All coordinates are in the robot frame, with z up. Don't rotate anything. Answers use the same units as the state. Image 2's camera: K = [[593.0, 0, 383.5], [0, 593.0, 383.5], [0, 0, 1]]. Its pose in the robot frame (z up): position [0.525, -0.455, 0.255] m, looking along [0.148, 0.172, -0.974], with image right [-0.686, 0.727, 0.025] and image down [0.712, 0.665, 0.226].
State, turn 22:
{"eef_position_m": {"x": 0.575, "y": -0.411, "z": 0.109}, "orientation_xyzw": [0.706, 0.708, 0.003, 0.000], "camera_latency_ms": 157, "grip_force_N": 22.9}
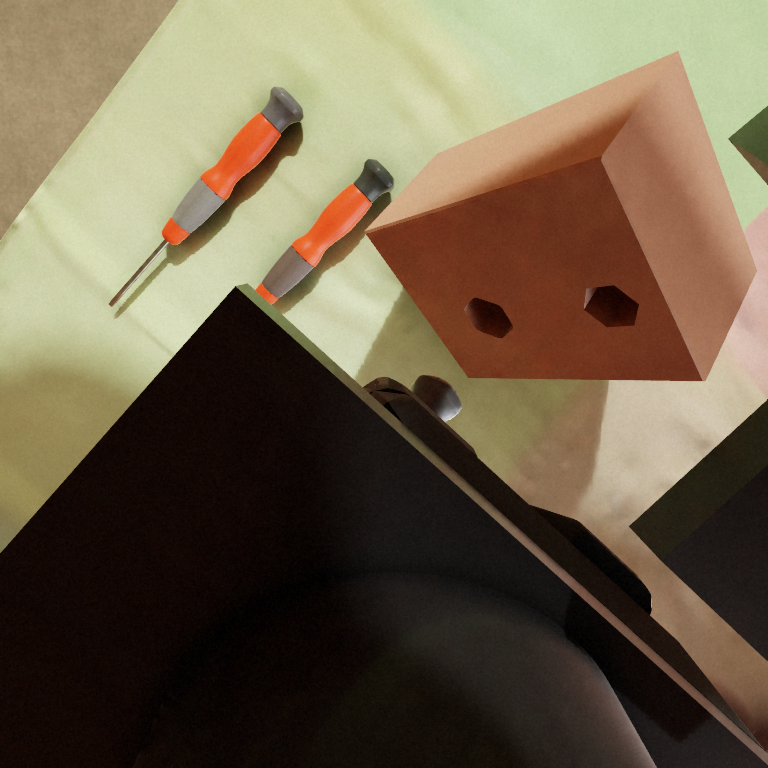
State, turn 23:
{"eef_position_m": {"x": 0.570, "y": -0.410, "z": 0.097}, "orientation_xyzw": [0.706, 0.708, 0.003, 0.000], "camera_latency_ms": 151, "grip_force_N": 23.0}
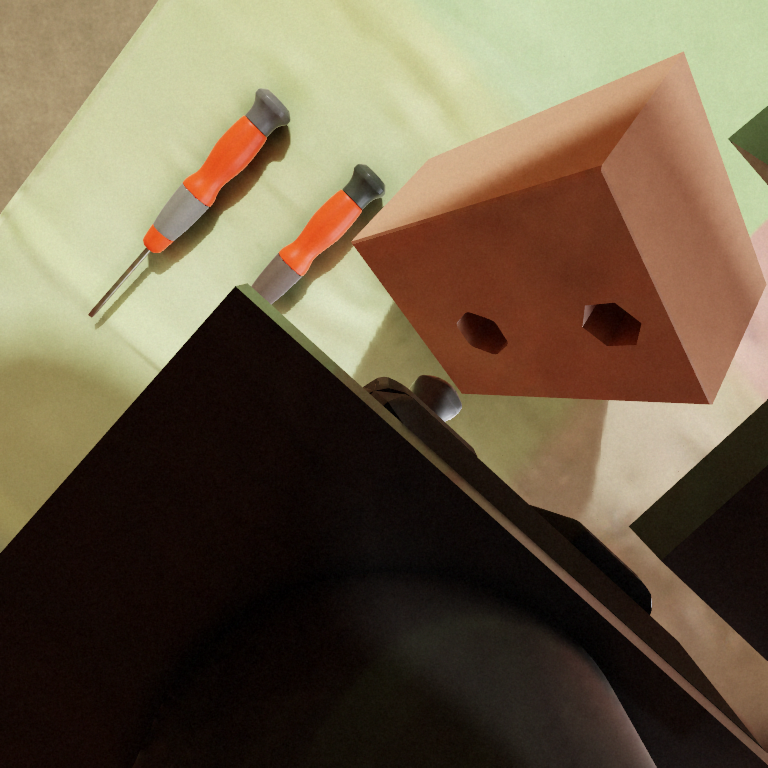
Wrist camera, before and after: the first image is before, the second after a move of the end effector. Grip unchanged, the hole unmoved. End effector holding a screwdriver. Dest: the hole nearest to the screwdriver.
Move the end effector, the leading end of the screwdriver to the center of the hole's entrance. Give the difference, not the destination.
{"x": -0.021, "y": 0.002, "z": -0.020}

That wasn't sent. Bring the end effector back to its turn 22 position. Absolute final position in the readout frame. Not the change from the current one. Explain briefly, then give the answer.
Now at {"x": 0.570, "y": -0.410, "z": 0.097}
Move by {"x": 0.005, "y": -0.001, "z": 0.012}
x: 0.570 + 0.005 = 0.575
y: -0.410 - 0.001 = -0.411
z: 0.097 + 0.012 = 0.109
Answer: {"x": 0.575, "y": -0.411, "z": 0.109}
